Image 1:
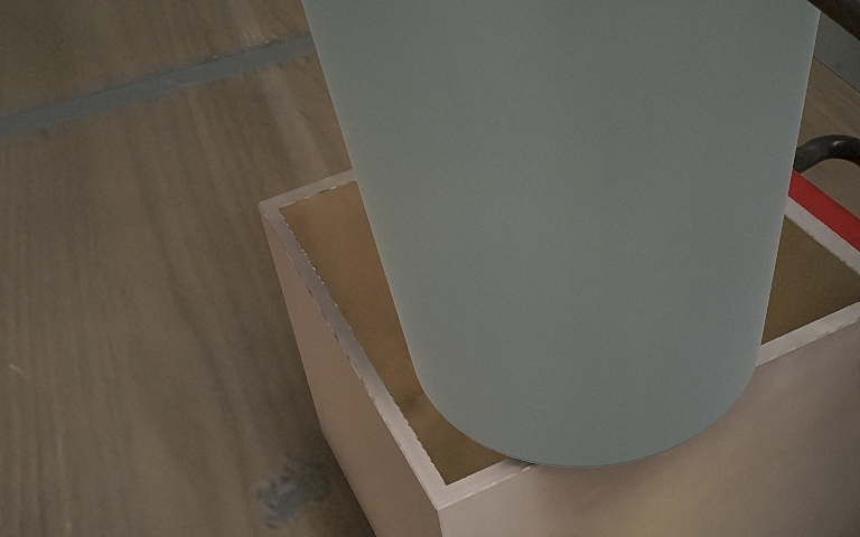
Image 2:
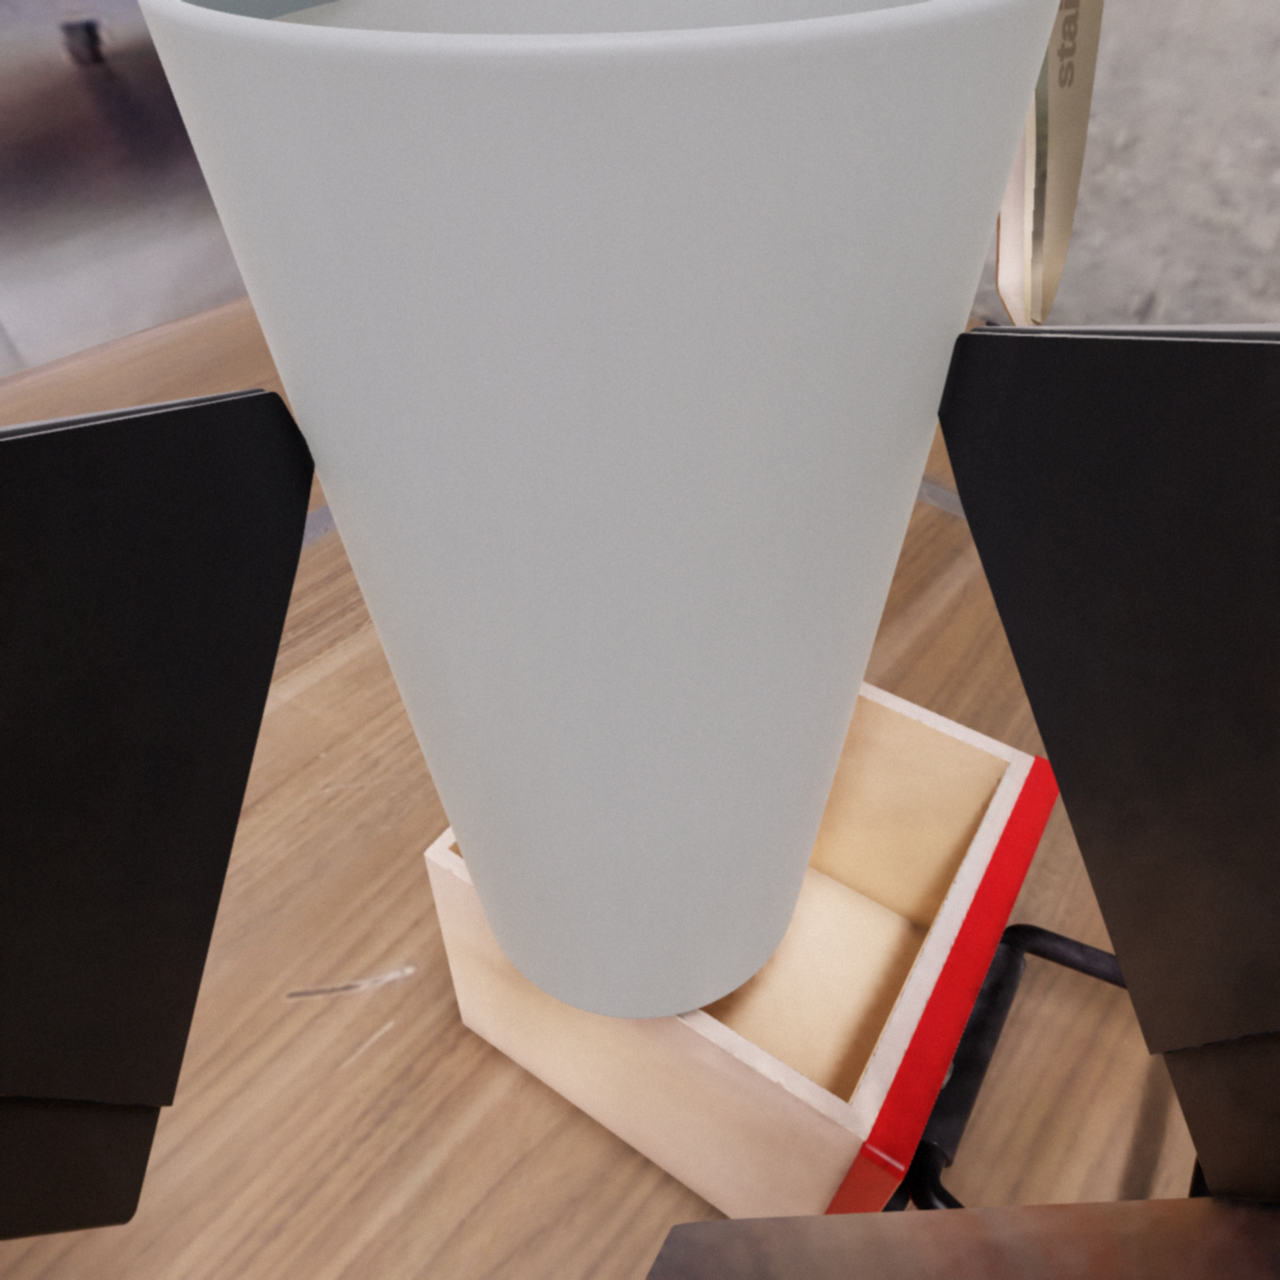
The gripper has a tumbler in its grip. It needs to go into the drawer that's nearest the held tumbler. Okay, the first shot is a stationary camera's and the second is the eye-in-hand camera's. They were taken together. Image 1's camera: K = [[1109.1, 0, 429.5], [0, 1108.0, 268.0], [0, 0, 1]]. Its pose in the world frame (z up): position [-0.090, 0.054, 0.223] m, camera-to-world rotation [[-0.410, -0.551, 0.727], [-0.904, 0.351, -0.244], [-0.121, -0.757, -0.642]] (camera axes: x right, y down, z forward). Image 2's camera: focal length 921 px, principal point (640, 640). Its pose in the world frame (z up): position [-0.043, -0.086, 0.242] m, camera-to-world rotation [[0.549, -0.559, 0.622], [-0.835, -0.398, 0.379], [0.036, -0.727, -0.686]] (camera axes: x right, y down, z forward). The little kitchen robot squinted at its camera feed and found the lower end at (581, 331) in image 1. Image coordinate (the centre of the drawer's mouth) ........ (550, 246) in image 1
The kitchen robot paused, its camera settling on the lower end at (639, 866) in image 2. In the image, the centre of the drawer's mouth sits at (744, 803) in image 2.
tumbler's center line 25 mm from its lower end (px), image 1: (575, 244)
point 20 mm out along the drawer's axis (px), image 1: (546, 178)
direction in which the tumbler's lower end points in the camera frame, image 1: [0.14, 0.72, 0.68]
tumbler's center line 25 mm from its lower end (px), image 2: (637, 801)
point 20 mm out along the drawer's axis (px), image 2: (753, 751)
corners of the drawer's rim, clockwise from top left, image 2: (676, 611), (1011, 763), (850, 1107), (446, 848)
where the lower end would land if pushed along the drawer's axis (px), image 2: (639, 875)
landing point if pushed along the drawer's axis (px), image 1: (582, 344)
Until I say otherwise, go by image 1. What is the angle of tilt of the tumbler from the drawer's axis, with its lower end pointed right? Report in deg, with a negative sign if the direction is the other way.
+1
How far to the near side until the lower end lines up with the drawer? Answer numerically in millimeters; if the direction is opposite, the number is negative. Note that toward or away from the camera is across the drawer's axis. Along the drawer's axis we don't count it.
-33.2
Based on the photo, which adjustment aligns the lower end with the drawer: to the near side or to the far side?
far side
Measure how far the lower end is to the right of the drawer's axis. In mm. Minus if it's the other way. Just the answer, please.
+5.8
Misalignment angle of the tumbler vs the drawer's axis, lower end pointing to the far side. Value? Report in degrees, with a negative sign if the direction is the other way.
+3
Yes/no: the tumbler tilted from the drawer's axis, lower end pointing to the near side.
no
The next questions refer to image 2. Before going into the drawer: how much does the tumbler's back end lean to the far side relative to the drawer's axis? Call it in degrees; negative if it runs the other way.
-1
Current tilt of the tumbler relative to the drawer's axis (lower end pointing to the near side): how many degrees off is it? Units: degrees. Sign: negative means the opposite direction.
-1
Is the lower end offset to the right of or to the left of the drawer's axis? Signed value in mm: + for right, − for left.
-22.7
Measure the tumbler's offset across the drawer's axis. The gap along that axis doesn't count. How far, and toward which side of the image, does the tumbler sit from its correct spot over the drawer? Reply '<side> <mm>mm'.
left 22.7mm
